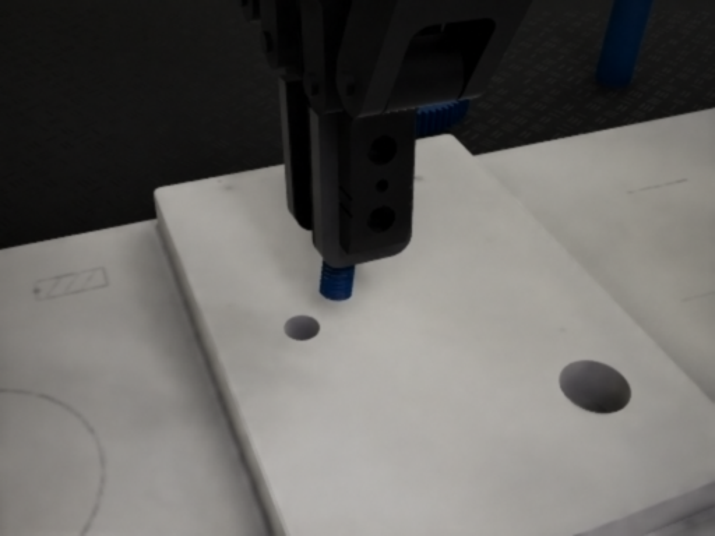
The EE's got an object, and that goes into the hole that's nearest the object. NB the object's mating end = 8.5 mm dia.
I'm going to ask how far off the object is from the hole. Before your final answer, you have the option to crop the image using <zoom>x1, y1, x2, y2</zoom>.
<zoom>220, 200, 400, 380</zoom>
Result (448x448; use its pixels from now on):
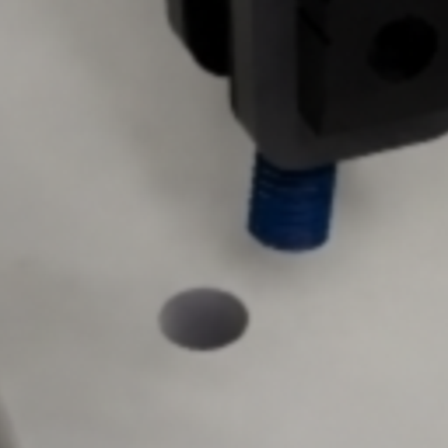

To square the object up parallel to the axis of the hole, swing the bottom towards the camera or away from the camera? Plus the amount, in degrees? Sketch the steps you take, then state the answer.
If it were straight, the object would be seen about 48° from end-on
It's seen about 60° from end-on
Its top leans 60 - 48 = 12° away from the camera, so its bottom points towards the camera
Answer: Away, 12 deg

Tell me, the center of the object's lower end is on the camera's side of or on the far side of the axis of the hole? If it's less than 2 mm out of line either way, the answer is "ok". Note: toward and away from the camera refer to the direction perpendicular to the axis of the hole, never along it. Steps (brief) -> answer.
Bottom at [287, 232], hole at [203, 317]
Gap along the axis ≈ 9.5 mm
Pushed straight in, it lands at [285, 301]
Its miss has a component of 17.2 px away from the camera
Scale that way ≈ 6.73 px/mm
Offset = 17.2 / 6.73 = 2.6 mm
Answer: Far side

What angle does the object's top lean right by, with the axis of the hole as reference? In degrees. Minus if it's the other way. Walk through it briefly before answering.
Bottom at [287, 232]
10 mm back along its center line: [295, 144]
If it were straight, that would be at [289, 155]
The difference has a component of 6.3 px right
At about 10.31 px/mm, that's 6.3 / 10.31 = 0.6 mm
Its top leans asin(0.6 / 10) = 3° that way, so its bottom points left
Answer: 3
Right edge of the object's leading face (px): [329, 234]
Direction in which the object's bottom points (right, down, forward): [-0.09, 0.88, 0.47]
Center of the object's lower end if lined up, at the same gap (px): [202, 248]
